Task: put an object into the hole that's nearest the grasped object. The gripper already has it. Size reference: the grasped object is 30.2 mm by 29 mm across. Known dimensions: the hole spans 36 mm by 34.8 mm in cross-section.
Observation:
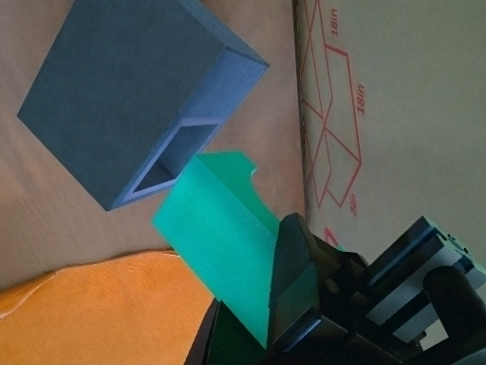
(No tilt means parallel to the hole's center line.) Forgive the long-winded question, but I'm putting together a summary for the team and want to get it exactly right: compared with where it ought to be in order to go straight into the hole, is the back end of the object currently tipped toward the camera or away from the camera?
Toward

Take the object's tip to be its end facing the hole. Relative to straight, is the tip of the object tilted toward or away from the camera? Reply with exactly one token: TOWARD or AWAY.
AWAY

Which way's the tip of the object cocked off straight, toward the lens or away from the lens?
Away

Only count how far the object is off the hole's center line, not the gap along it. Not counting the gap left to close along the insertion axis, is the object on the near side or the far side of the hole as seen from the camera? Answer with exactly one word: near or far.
near

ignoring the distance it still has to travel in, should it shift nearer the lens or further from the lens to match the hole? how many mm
further from the lens, 24.8 mm

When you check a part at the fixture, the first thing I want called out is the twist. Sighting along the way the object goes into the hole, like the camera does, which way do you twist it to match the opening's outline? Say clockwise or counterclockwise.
clockwise
